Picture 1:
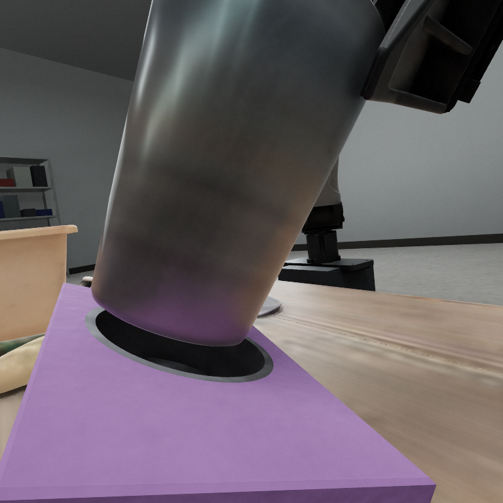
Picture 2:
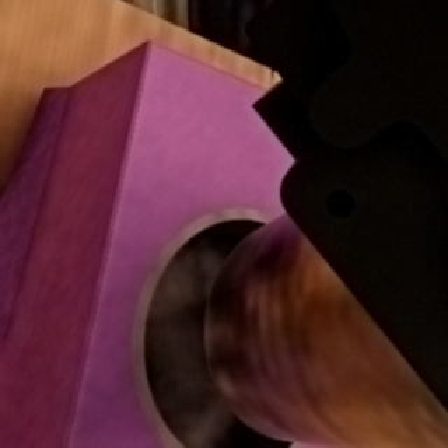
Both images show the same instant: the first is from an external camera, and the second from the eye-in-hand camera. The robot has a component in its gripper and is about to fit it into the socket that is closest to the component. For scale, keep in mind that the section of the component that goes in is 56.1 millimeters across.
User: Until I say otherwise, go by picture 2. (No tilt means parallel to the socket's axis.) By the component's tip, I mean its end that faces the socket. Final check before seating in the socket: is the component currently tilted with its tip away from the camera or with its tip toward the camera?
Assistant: It is tilted with its tip 3° away from the camera.
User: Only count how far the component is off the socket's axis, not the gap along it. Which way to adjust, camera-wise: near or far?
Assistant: Near.
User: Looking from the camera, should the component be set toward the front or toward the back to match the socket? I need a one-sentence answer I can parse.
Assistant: It should be set toward the front.
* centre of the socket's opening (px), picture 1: x=184, y=335
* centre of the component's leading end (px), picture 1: x=170, y=316
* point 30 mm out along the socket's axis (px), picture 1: x=210, y=251
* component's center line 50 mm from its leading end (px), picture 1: x=221, y=172
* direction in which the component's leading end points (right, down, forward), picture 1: [-0.34, 0.94, -0.01]
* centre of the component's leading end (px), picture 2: x=288, y=326
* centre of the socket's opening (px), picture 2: x=248, y=335
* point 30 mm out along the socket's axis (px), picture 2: x=329, y=317
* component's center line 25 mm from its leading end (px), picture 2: x=353, y=312
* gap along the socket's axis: 6.3 mm
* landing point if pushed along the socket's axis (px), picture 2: x=272, y=329
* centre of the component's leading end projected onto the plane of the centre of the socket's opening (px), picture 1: x=164, y=334
